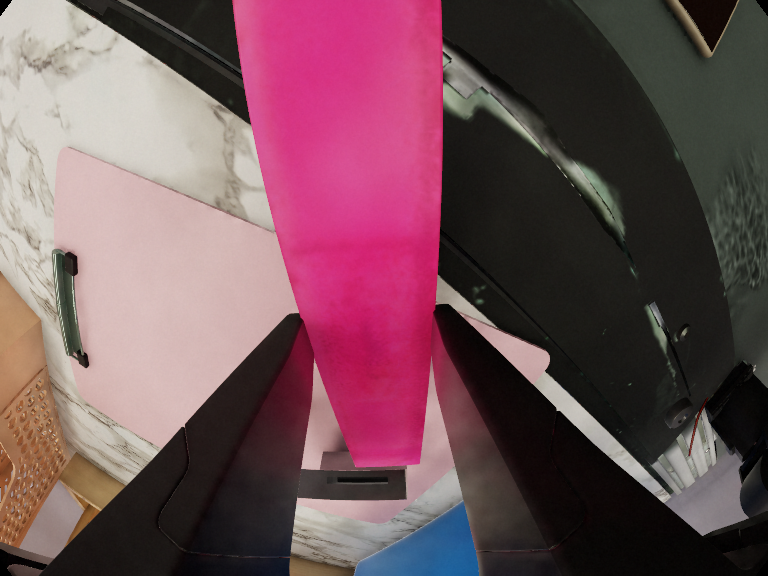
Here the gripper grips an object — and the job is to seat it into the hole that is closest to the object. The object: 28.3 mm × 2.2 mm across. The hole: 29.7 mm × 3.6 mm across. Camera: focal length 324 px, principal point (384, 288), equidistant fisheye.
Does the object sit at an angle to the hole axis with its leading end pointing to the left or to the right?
Left
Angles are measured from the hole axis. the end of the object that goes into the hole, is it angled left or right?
left
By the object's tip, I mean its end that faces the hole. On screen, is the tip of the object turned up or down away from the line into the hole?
down
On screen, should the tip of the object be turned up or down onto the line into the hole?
up
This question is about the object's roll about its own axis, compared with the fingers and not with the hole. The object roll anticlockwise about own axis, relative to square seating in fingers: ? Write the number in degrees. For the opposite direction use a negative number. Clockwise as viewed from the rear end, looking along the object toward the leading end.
-0.2
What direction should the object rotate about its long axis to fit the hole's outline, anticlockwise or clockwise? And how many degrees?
1.3° clockwise
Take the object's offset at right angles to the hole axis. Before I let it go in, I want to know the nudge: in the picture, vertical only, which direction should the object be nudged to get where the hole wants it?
Down
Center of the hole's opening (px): (356, 480)
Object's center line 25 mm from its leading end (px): (384, 443)
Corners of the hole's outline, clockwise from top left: (326, 476), (387, 476), (388, 483), (326, 483)
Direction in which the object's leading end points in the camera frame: [0.05, 0.77, 0.64]
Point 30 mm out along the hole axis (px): (344, 483)
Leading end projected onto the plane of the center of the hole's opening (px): (389, 464)
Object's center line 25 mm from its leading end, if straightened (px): (382, 463)
